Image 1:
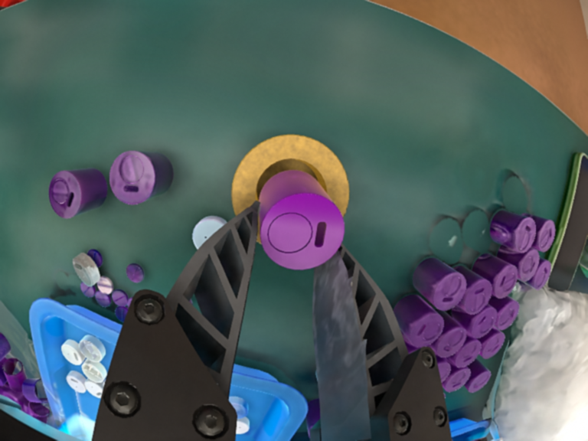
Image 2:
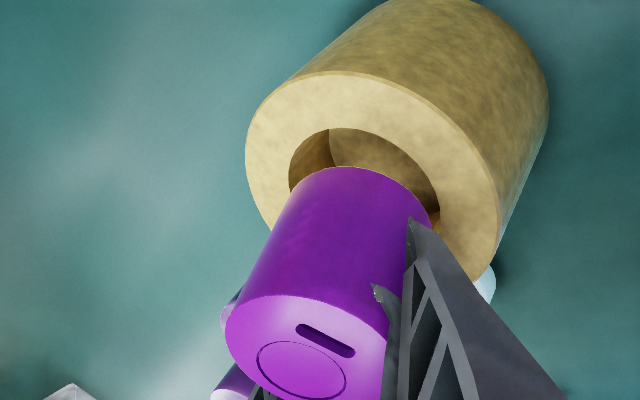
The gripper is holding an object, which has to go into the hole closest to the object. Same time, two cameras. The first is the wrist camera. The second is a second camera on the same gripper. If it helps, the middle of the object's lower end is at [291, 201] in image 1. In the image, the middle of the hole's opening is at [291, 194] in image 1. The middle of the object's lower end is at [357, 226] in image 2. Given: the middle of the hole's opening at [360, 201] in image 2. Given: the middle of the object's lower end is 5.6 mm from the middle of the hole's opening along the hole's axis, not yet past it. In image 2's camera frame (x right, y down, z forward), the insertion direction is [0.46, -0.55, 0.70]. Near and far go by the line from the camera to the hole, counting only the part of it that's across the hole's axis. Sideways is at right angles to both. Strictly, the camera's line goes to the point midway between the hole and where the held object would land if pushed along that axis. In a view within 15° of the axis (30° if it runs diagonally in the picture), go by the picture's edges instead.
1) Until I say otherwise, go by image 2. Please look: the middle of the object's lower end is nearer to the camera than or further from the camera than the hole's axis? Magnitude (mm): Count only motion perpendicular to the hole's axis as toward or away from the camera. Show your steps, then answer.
Leading end at [357, 226], hole at [360, 201]
Gap along the axis ≈ 5.6 mm
Pushed straight in, it lands at [369, 209]
Its miss has a component of 0.6 px further from the camera
Scale that way ≈ 3.84 px/mm
Offset = 0.6 / 3.84 = 0.2 mm
=> Further, 0.2 mm
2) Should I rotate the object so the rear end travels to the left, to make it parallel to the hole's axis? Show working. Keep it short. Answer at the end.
Leading end at [357, 226]
30 mm back along its center line: [310, 359]
If it were straight, that would be at [273, 342]
The difference has a component of 39.3 px to the right
At about 6.79 px/mm, that's 39.3 / 6.79 = 5.8 mm
Its rear end leans asin(5.8 / 30) = 11° that way, so its leading end points to the left
=> Yes
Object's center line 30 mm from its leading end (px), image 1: [303, 234]
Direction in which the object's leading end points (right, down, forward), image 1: [-0.13, -0.40, 0.91]
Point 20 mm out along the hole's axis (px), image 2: [310, 267]
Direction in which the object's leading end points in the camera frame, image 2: [0.27, -0.62, 0.73]
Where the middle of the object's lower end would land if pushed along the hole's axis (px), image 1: [290, 199]
